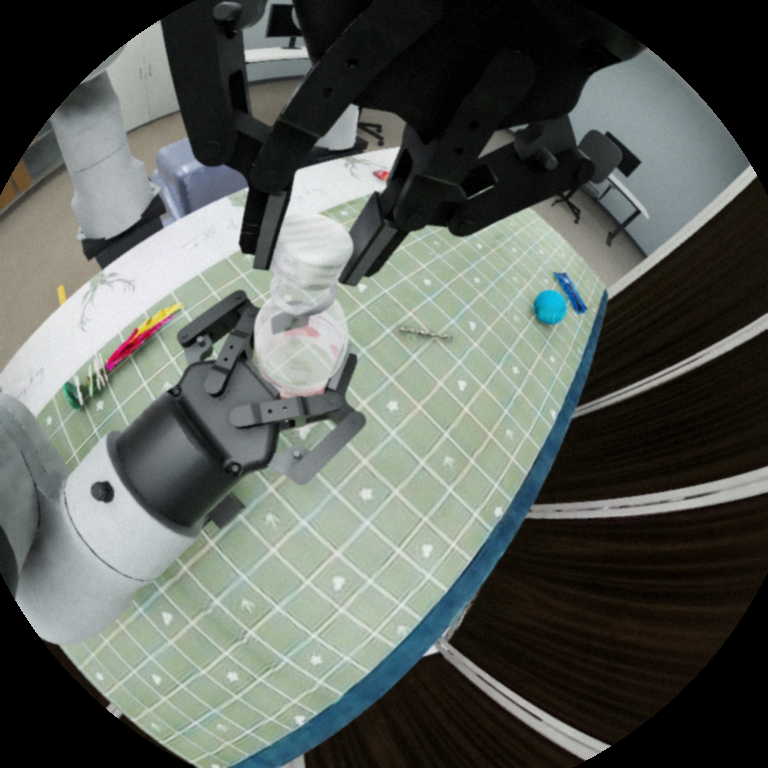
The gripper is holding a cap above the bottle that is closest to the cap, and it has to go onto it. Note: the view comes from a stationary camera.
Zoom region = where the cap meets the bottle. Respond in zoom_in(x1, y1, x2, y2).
zoom_in(210, 210, 370, 370)
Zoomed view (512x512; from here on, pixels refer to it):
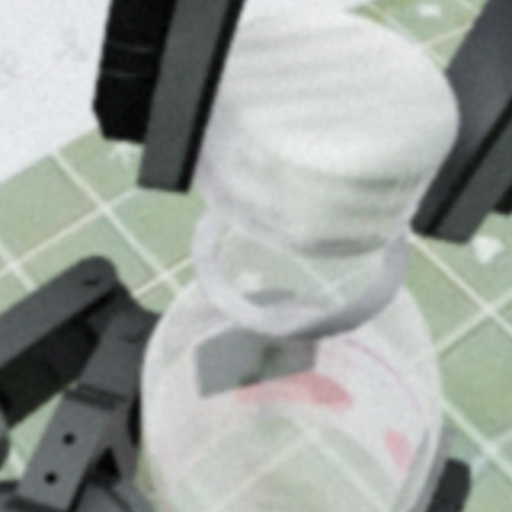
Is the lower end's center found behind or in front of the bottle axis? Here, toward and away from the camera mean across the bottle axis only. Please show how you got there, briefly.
Lower end at (306, 168), bottle at (301, 244)
Gap along the axis ≈ 19.8 mm
Pushed straight on, it lands at (298, 259)
Its miss has a component of 15.5 px toward the viewer
Scale that way ≈ 5.16 px/mm
Offset = 15.5 / 5.16 = 3.0 mm
So: in front
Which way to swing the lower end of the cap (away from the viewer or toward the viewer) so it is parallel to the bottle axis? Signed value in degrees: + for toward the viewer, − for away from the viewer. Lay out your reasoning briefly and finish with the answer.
Lower end at (306, 168)
10 mm back along its center line: (328, 115)
If it were straight, that would be at (311, 114)
The difference has a component of 1.3 px away from the viewer
At about 5.35 px/mm, that's 1.3 / 5.35 = 0.2 mm
Its upper end leans asin(0.2 / 10) = 1° that way, so its lower end points toward the viewer
So: -1
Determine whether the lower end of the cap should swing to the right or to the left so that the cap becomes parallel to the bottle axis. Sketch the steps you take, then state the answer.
Lower end at (306, 168)
10 mm back along its center line: (328, 115)
If it were straight, that would be at (311, 114)
The difference has a component of 17.1 px to the right
At about 8.0 px/mm, that's 17.1 / 8.0 = 2.1 mm
Its upper end leans asin(2.1 / 10) = 12° that way, so its lower end points to the left
So: right
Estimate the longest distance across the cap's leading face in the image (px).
232
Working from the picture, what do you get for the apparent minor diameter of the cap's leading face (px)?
163
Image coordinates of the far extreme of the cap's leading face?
(313, 93)
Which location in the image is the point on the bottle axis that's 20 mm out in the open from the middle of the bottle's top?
(309, 152)
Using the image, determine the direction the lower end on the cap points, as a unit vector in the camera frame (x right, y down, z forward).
[-0.47, 0.36, 0.81]
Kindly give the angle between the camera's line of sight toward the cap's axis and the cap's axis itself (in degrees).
46
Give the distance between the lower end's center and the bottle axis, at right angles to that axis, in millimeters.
3.0
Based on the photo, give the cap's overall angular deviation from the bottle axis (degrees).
12
